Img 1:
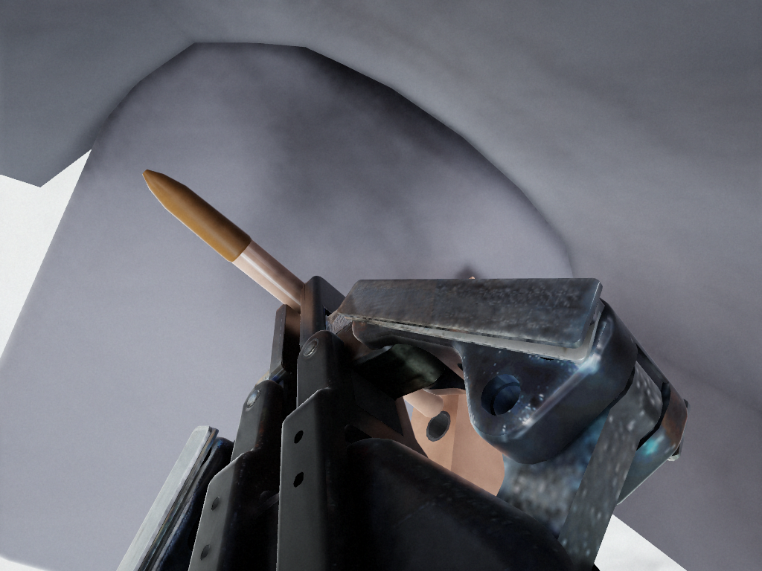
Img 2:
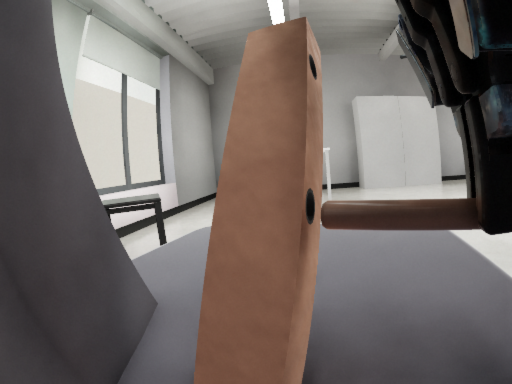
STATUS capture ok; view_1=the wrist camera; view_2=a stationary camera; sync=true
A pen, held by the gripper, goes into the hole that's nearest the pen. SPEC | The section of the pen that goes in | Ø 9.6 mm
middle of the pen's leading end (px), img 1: (435,408)
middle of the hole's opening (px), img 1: (438,425)
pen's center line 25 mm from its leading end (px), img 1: (391,372)
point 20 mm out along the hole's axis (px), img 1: (402,400)
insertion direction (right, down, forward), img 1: [0.72, 0.59, 0.36]
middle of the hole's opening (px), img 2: (310,206)
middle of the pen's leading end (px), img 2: (323,214)
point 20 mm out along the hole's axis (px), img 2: (367,205)
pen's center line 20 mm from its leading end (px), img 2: (384,215)
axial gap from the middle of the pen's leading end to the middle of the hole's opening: 5.7 mm
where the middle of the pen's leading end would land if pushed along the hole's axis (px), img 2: (307,214)
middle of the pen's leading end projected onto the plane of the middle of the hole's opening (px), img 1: (445,415)
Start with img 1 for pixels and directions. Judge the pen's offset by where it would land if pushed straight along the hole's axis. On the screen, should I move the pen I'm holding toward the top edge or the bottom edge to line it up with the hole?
bottom
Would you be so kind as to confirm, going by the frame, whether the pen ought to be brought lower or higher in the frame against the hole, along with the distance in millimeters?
Lower, 5.0 mm
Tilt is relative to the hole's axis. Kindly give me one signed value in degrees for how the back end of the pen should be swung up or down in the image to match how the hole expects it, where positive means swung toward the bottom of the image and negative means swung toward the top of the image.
+2.7°
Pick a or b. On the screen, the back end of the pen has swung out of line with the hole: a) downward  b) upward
b
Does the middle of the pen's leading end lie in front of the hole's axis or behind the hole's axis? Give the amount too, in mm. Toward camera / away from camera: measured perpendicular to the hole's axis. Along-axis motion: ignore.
0.2 mm in front
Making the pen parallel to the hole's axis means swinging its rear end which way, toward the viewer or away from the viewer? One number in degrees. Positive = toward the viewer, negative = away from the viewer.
-0.9
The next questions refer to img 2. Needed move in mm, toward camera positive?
-4.0 mm
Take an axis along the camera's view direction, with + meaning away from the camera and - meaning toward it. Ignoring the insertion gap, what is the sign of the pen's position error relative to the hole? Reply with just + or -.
-
